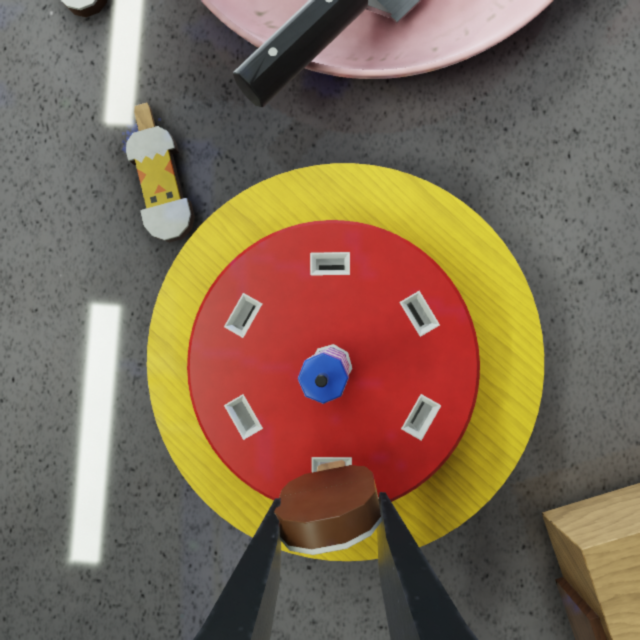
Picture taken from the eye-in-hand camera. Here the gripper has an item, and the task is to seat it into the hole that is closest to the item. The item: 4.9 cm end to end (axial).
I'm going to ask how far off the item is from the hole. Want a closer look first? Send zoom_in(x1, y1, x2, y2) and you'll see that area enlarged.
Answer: zoom_in(280, 390, 400, 510)
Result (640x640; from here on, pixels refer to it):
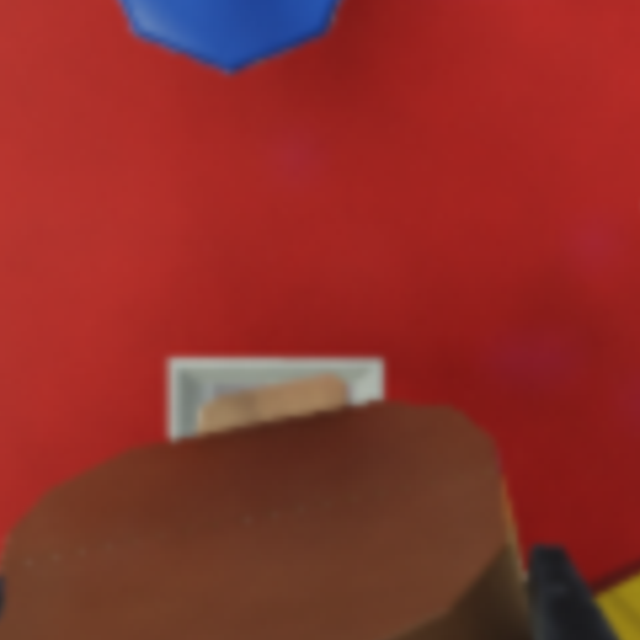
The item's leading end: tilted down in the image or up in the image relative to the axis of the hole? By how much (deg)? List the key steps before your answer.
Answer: Leading end at (278, 393)
30 mm back along its center line: (261, 596)
If it were straight, that would be at (259, 546)
The difference has a component of 50.1 px down in the image
At about 20.17 px/mm, that's 50.1 / 20.17 = 2.5 mm
Its tail end leans asin(2.5 / 30) = 5° that way, so its leading end points up in the image
Answer: 5° up
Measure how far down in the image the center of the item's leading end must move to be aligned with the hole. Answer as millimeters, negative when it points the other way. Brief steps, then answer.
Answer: Leading end at (278, 393), hole at (276, 420)
Gap along the axis ≈ 11.1 mm
Pushed straight in, it lands at (283, 350)
Its miss has a component of 70.3 px up in the image
Scale that way ≈ 15.39 px/mm
Offset = 70.3 / 15.39 = 4.6 mm
Answer: 4.6
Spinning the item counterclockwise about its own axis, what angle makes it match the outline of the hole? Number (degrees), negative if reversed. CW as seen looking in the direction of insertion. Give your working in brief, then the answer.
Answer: Across its leading end, its midline runs from (215, 406) to (342, 381)
Matched to the hole, that would run from (213, 393) to (343, 394)
So it's rolled about 12° counterclockwise
Answer: -12
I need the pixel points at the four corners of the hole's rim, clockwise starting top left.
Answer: (185, 375), (366, 376), (367, 466), (186, 465)
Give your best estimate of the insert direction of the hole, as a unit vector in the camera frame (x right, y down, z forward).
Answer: [0.06, 0.03, 1.00]
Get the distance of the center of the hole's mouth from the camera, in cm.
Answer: 18.1 cm
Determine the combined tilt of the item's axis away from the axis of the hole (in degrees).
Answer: 5
